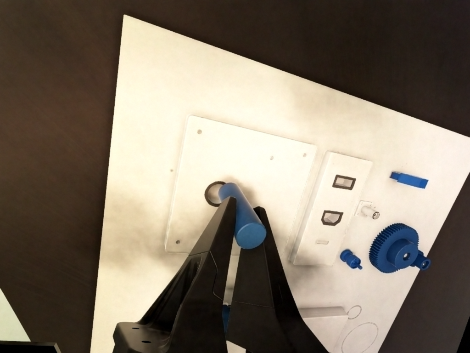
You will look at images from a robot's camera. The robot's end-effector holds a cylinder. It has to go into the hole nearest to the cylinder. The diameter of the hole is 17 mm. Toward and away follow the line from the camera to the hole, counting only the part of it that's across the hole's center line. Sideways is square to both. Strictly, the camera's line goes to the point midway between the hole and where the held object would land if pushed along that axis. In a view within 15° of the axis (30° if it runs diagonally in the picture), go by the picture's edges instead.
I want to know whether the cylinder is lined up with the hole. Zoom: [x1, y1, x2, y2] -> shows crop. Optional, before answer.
[160, 140, 280, 260]
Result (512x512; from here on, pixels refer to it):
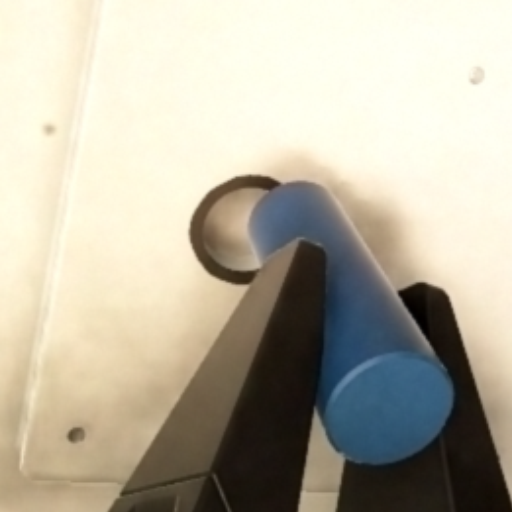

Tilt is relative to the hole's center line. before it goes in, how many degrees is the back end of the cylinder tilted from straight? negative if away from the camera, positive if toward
-5°

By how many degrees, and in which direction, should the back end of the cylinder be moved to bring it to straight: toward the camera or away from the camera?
5°, toward the camera

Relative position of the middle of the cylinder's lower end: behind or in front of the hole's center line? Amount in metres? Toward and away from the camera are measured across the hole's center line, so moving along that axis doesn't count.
0.0057 m in front

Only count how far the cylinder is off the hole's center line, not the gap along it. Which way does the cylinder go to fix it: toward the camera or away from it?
Away from the camera, 5.7 mm.
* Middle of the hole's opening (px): [248, 230]
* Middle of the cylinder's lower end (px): [294, 224]
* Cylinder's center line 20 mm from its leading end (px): [326, 285]
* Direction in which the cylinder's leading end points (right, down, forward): [-0.25, -0.38, 0.89]
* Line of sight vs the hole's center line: 24°
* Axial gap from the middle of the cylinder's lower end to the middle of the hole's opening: 0.0199 m
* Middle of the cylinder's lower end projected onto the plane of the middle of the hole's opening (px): [269, 185]
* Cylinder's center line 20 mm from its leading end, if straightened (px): [326, 273]
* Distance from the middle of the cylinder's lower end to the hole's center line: 0.0096 m
